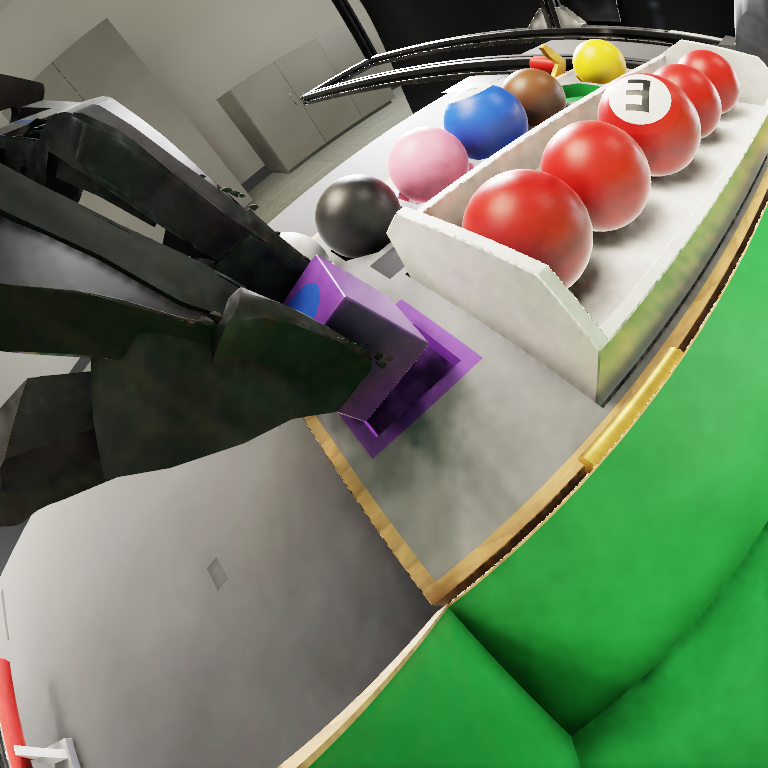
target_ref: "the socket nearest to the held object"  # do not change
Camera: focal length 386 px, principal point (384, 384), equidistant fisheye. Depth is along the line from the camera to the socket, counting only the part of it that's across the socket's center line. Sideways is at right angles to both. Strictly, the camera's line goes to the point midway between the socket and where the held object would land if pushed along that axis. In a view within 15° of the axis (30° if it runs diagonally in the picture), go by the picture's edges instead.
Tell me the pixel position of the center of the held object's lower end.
(378, 356)
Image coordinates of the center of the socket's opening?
(388, 368)
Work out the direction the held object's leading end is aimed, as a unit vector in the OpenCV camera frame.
[0.71, 0.30, 0.63]
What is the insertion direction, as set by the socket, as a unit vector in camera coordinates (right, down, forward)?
[0.42, 0.51, 0.75]
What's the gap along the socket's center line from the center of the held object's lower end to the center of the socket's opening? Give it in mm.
6 mm
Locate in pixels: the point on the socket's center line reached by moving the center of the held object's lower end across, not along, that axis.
(378, 355)
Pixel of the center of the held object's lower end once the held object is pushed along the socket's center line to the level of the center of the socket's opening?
(388, 369)
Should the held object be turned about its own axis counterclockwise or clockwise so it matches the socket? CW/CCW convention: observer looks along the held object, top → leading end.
counterclockwise
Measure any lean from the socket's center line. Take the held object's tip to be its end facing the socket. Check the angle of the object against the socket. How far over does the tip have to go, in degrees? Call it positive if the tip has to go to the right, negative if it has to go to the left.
-21°
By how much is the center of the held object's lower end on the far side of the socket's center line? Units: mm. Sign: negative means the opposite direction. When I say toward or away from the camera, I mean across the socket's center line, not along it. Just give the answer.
0
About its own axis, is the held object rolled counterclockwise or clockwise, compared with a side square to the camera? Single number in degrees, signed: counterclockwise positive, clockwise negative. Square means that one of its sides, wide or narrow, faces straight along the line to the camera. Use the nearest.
-20
